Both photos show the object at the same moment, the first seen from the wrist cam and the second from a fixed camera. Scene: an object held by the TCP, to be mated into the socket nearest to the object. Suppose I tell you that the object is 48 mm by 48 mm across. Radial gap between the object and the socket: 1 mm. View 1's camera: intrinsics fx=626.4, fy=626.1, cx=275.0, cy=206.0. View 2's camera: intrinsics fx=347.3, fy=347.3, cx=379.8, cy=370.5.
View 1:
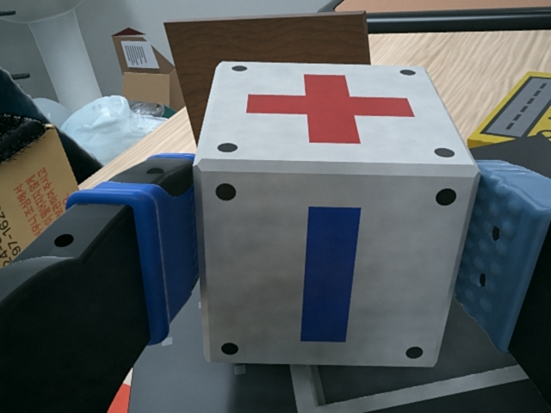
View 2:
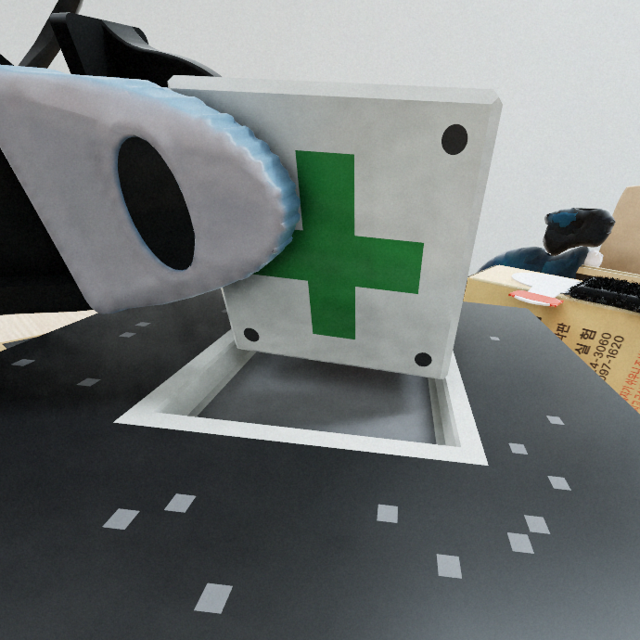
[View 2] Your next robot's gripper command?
Tilt the object's rear end 3.8° right and 10.6° away from the camera, pivoting on its bottom. Roll it 6.8° counterclockwise, as seen from its rear end. Shift the object 6.1 mm left and 19.3 mm toward the camera. Then slide it straight in.
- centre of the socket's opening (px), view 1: (402,301)
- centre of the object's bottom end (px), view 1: (315,292)
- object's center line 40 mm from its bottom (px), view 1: (326,141)
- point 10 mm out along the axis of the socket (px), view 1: (400,268)
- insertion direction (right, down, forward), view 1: [0.17, 0.84, 0.52]
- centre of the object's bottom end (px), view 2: (361,315)
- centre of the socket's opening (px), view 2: (333,361)
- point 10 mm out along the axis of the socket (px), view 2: (335,320)
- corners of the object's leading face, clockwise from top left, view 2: (308,271), (452,288), (446,384), (233,352)
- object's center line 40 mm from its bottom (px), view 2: (362,138)
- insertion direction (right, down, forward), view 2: [-0.09, 0.88, 0.46]
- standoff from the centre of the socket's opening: 5.0 mm
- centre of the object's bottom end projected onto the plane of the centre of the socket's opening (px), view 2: (360,332)
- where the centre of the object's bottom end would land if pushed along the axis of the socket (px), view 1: (318,308)
